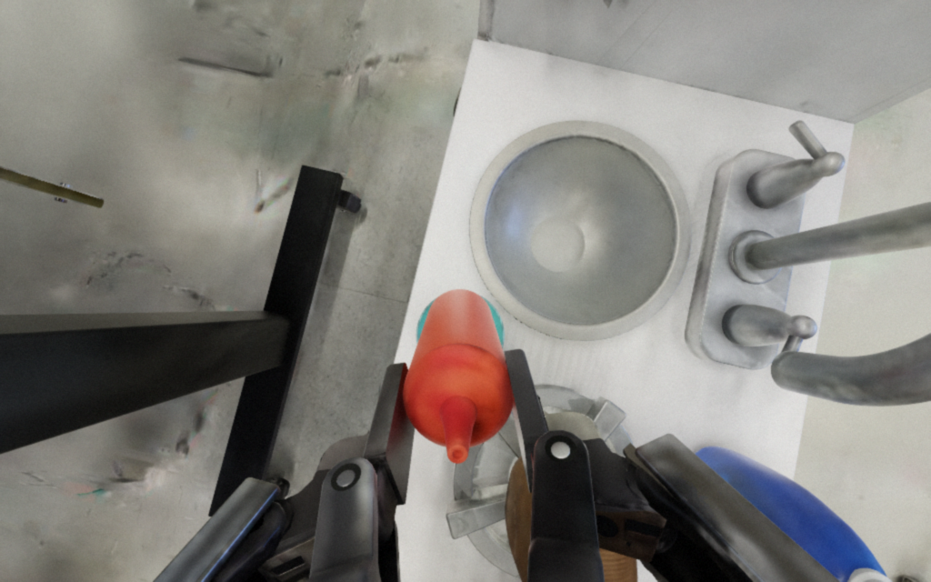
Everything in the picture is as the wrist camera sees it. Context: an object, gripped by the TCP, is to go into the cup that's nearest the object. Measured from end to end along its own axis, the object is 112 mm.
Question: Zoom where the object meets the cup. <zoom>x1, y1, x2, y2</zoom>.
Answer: <zoom>300, 170, 660, 530</zoom>
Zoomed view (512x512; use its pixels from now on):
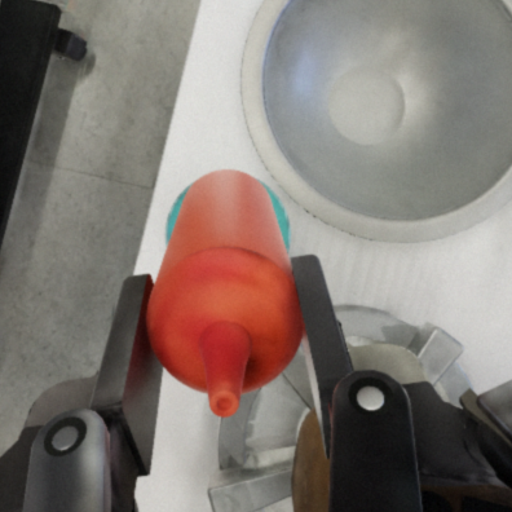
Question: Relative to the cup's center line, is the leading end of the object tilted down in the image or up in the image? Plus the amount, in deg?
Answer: 16 deg up
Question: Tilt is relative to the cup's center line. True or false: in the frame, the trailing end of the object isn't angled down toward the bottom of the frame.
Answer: False
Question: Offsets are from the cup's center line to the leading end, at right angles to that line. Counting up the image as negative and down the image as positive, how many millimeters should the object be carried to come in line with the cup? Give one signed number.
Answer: +9 mm
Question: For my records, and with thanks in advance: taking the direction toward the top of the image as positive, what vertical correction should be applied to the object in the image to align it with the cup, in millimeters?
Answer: -9 mm
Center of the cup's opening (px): [227, 234]
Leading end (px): [227, 212]
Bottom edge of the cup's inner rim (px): [227, 296]
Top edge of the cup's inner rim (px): [227, 174]
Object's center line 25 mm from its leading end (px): [226, 234]
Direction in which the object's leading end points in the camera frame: [-0.01, -0.21, 0.98]
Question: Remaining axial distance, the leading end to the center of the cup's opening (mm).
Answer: Can't tell exactly from nearly end-on: probably 0 to 13 mm. A side view would help.
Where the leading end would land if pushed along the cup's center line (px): [227, 212]
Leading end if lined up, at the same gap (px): [227, 235]
